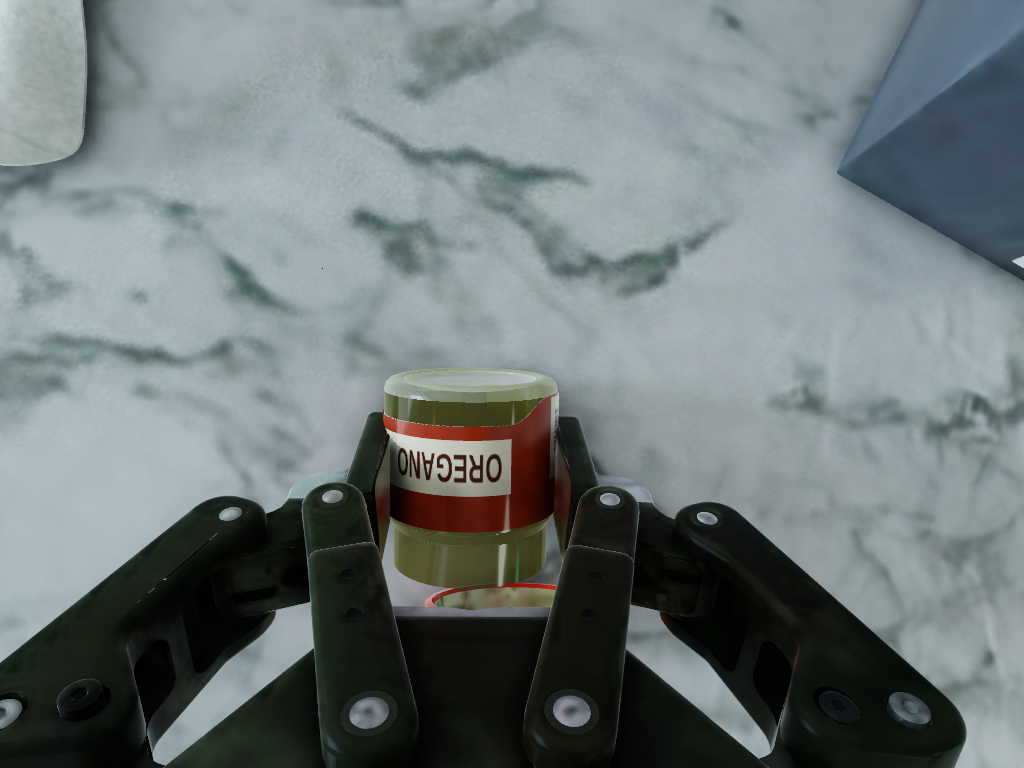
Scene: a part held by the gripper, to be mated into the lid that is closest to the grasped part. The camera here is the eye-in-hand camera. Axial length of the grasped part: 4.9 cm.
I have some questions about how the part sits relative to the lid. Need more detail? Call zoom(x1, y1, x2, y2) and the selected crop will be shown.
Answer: zoom(290, 240, 720, 670)
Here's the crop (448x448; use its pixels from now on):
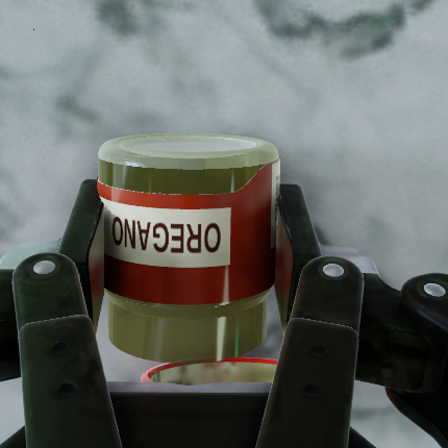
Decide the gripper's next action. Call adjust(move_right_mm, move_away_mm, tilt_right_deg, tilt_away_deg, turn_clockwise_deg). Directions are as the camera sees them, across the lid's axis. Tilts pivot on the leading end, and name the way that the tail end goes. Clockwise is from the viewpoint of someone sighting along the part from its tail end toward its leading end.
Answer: adjust(10.5, -4.8, -1, 14, 0)
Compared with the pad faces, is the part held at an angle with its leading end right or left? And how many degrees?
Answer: 1.1 deg right
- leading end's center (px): [187, 330]
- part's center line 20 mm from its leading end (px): [188, 254]
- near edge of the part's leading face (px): [185, 364]
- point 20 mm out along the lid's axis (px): [228, 291]
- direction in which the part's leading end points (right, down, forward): [-0.01, 0.99, 0.14]
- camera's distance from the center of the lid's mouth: 18.5 cm
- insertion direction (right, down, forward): [0.01, 0.99, -0.10]
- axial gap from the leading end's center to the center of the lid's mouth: 10 mm
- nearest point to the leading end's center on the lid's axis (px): [229, 332]
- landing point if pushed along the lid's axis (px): [187, 370]
